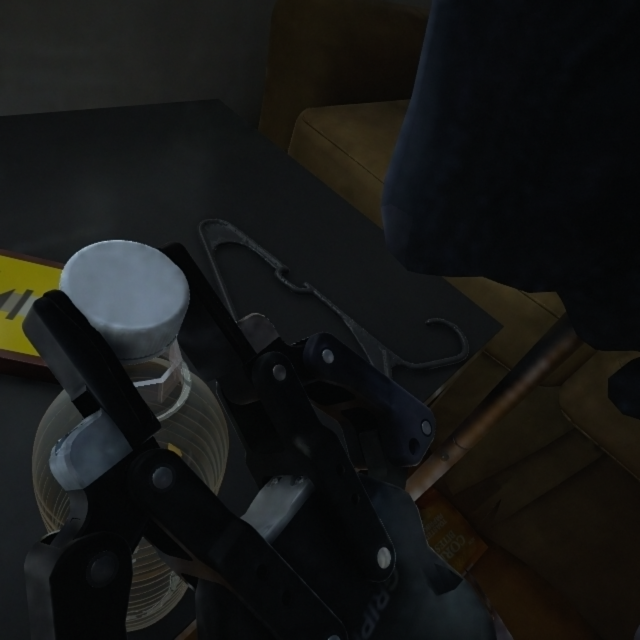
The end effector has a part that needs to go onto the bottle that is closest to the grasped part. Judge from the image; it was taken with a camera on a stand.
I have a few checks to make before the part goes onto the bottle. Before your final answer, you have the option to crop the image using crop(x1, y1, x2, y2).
crop(0, 260, 190, 450)
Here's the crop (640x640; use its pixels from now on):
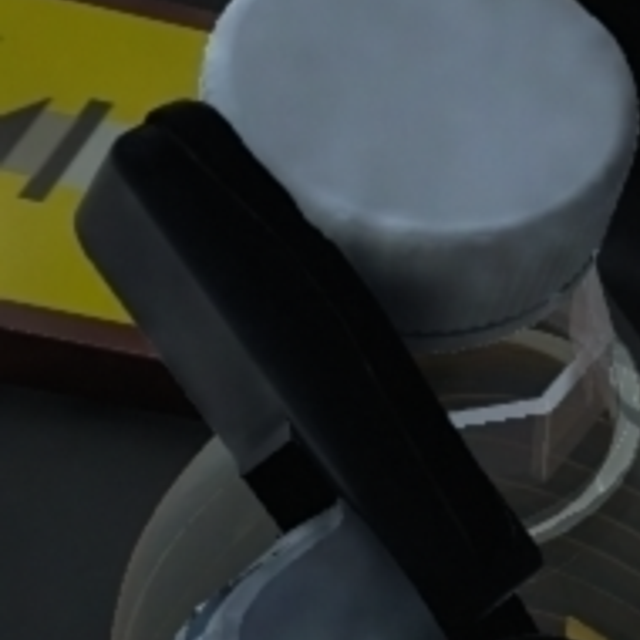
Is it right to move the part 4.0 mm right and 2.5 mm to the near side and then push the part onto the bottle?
No. Tilt the part's top 7° left and 8° to the far side, pivoting on its lower end. Then make that move, and slide it straight on.
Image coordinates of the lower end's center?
(413, 189)
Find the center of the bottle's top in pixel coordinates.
(468, 313)
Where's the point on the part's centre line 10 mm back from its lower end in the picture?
(429, 111)
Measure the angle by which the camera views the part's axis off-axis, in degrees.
35°
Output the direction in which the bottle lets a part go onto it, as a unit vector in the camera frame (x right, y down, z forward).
[-0.29, 0.67, 0.69]
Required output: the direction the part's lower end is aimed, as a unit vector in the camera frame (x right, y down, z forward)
[-0.43, 0.55, 0.72]
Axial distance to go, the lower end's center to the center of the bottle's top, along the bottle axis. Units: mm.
12.1 mm
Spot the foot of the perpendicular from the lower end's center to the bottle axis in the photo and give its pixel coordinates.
(470, 214)
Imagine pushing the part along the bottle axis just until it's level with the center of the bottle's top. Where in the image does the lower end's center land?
(414, 290)
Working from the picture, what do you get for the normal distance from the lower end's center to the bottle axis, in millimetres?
4.8 mm
